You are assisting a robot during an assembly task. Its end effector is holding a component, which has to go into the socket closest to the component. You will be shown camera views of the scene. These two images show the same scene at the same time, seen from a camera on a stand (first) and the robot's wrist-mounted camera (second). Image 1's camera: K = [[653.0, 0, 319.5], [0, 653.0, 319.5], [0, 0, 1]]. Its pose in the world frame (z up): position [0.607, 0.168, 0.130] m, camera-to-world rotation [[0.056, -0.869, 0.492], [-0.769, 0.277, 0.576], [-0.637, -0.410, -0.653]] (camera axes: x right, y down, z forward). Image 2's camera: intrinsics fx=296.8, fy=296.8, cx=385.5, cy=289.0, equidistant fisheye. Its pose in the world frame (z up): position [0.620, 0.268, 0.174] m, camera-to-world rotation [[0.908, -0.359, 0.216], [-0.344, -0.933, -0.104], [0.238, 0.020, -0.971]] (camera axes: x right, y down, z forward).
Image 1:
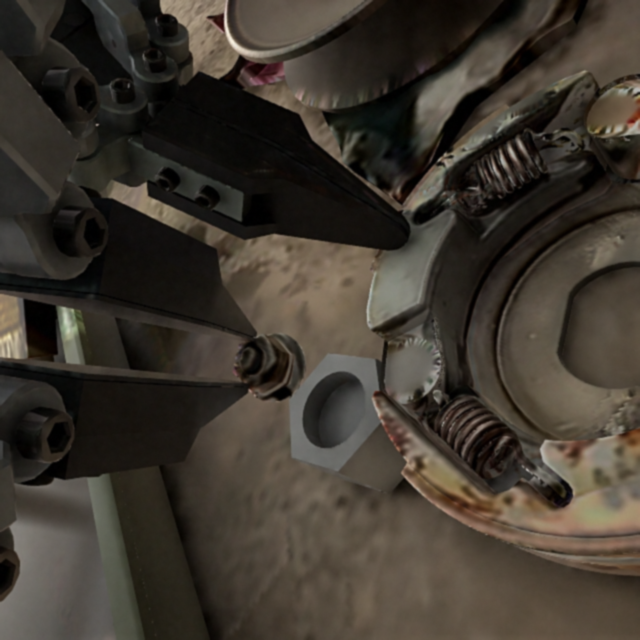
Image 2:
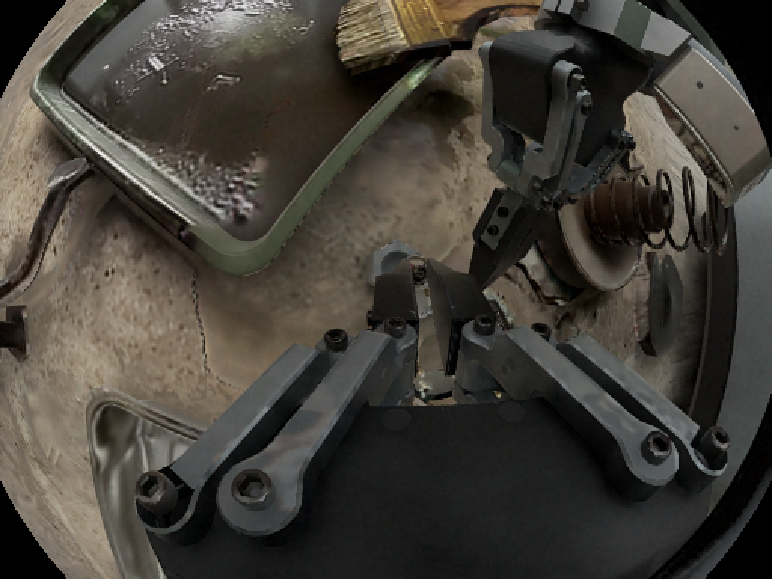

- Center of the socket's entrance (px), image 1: (332, 408)
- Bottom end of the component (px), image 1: (275, 367)
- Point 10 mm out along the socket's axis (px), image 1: (304, 394)
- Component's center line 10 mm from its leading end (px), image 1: (251, 360)
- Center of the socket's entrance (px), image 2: (397, 267)
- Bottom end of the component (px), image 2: (414, 269)
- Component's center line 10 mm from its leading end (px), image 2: (418, 276)
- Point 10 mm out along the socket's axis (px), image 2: (403, 266)
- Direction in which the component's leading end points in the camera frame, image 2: [-0.06, -0.35, 0.94]
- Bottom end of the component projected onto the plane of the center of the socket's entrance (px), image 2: (400, 271)
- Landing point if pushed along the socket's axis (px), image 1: (341, 403)

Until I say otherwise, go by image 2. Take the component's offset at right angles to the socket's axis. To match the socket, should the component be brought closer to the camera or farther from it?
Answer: Closer

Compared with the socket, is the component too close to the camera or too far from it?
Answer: Too far

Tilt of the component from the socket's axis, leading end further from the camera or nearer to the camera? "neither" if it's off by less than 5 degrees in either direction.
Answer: Further

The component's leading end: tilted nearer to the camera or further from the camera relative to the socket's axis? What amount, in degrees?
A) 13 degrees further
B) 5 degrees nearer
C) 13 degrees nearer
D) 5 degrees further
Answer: A

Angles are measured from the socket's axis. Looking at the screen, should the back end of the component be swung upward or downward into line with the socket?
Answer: upward

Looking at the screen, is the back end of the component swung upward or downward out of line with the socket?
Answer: downward

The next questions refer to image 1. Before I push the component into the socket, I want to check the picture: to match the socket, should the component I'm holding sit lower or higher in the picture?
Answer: lower

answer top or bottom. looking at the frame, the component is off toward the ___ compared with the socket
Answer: top
